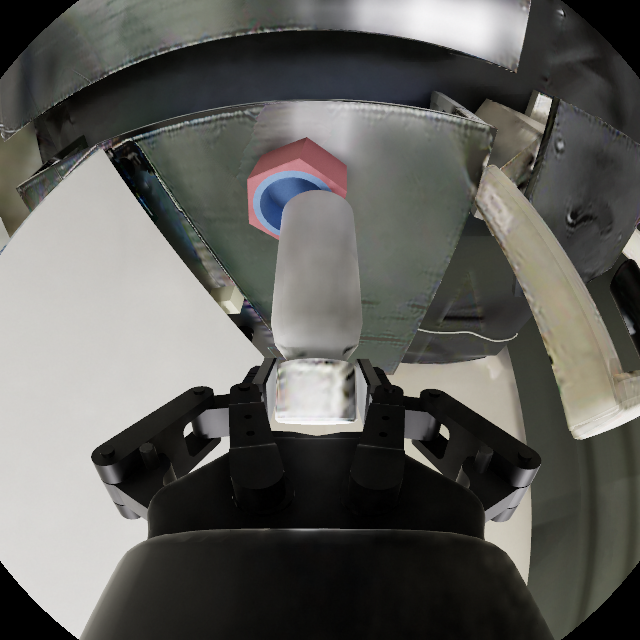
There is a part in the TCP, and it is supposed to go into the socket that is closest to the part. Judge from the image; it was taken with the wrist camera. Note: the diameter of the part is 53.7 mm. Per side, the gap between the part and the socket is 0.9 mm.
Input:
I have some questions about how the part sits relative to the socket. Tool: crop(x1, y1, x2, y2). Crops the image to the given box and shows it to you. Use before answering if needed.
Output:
crop(130, 120, 510, 500)
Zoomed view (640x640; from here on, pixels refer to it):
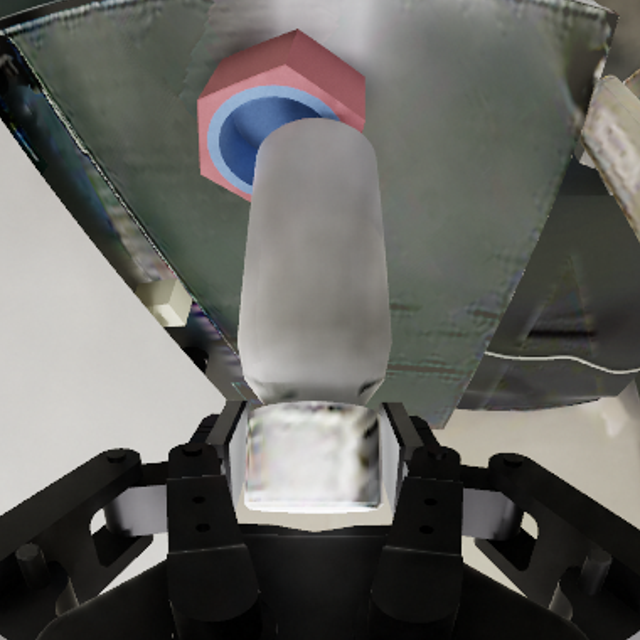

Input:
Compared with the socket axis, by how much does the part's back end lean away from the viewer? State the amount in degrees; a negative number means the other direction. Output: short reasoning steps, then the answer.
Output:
Leading end at (316, 159)
50 mm back along its center line: (315, 248)
If it were straight, that would be at (305, 234)
The difference has a component of 12.9 px away from the viewer
At about 1.82 px/mm, that's 12.9 / 1.82 = 7.1 mm
Its back end leans asin(7.1 / 50) = 8° that way, so its leading end points toward the viewer
Answer: 8

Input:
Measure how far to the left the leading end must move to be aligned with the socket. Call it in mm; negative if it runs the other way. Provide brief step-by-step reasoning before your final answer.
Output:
Leading end at (316, 159), socket at (276, 147)
Gap along the axis ≈ 8.5 mm
Pushed straight in, it lands at (317, 149)
Its miss has a component of 40.8 px to the right
Scale that way ≈ 2.13 px/mm
Offset = 40.8 / 2.13 = 19.2 mm
Answer: 19.2

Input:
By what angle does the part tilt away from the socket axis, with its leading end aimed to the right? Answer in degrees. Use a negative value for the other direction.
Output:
-6
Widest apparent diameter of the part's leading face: 114 px
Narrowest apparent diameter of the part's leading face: 80 px
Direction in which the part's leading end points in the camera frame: [0.00, -0.91, 0.41]
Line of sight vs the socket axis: 35 degrees
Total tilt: 10 degrees
